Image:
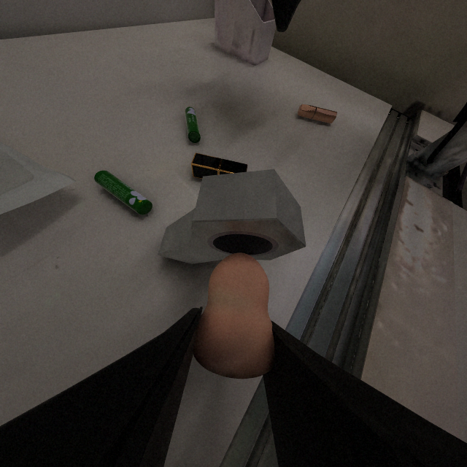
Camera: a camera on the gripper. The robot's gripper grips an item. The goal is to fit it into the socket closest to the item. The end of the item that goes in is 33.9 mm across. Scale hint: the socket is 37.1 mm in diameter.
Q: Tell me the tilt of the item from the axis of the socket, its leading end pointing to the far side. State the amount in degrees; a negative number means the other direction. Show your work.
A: Leading end at (241, 253)
50 mm back along its center line: (234, 352)
If it were straight, that would be at (234, 352)
The difference has a component of 0.3 px to the near side
At about 0.72 px/mm, that's 0.3 / 0.72 = 0.4 mm
Its back end leans asin(0.4 / 50) = 0° that way
So: 0
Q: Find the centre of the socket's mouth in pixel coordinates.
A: (242, 246)
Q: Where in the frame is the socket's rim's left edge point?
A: (213, 244)
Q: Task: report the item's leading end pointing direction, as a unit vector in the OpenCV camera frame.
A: [0.09, -0.90, 0.42]
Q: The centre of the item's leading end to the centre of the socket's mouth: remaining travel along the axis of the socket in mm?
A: 3.8 mm
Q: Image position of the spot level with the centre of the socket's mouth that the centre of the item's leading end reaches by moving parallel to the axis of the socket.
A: (241, 247)
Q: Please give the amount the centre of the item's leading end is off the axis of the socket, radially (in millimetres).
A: 1.9 mm
